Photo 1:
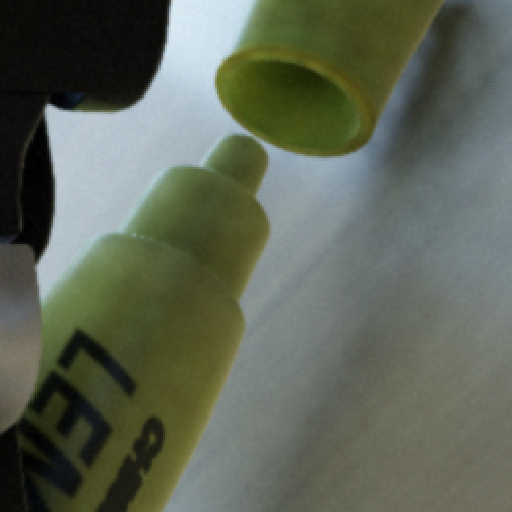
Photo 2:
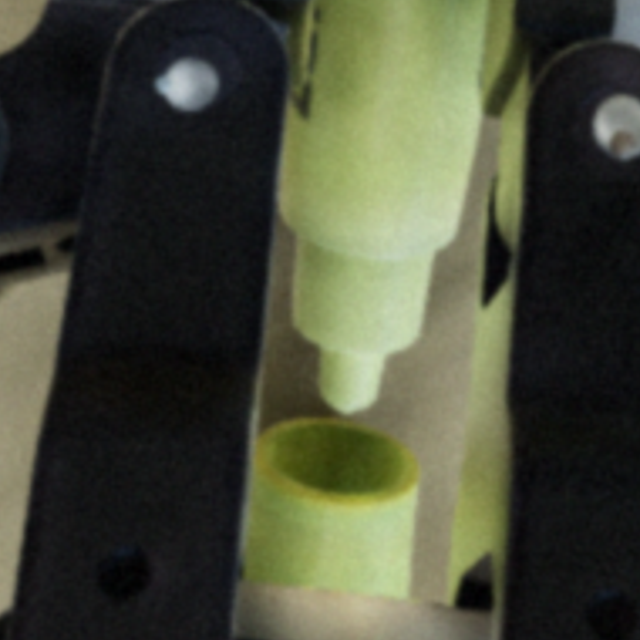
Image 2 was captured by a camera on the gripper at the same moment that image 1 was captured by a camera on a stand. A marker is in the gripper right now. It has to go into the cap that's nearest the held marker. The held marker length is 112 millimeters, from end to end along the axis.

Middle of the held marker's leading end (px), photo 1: (252, 136)
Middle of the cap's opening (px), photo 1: (292, 105)
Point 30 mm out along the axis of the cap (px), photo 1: (168, 368)
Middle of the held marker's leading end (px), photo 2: (345, 414)
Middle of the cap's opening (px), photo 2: (337, 458)
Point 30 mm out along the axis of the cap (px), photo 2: (381, 147)
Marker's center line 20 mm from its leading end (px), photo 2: (369, 210)
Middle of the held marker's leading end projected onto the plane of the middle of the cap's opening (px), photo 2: (337, 469)
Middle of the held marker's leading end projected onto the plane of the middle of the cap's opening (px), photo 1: (273, 93)
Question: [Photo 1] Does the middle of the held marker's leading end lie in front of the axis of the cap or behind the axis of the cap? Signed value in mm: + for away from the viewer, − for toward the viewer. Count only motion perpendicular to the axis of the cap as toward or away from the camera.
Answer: -1
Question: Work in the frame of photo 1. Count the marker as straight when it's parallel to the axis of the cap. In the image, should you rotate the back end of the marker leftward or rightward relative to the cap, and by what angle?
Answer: Rightward, 3.8°
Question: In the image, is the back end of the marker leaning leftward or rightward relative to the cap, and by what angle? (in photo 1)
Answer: Leftward, 3.8°
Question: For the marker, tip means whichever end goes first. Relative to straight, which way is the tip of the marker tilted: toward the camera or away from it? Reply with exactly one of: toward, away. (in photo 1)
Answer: away
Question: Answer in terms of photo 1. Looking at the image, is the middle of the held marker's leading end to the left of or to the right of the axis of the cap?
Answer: Left
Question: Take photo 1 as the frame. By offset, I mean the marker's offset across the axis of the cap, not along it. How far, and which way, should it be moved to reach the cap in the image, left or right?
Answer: 2 mm right
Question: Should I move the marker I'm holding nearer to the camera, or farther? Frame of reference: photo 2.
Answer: I should move it farther.
